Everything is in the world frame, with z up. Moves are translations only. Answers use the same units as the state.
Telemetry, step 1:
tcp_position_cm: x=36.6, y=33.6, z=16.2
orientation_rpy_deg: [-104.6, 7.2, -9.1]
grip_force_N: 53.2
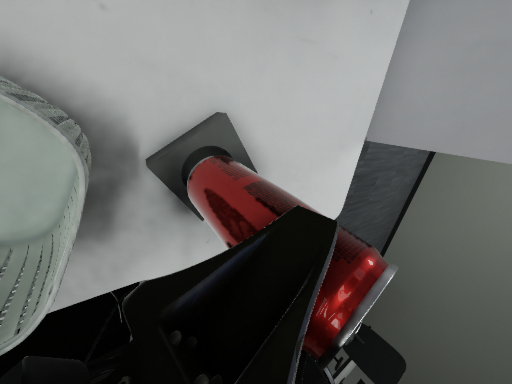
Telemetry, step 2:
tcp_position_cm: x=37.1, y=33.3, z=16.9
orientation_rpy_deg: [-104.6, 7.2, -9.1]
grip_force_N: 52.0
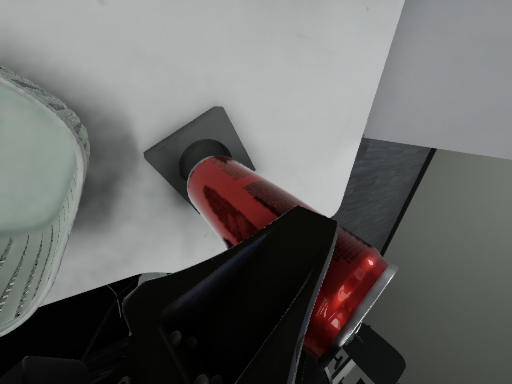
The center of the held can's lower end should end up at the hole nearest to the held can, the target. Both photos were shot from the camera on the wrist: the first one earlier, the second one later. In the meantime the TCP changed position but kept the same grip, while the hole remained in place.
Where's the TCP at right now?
x=37.1, y=33.3, z=16.9
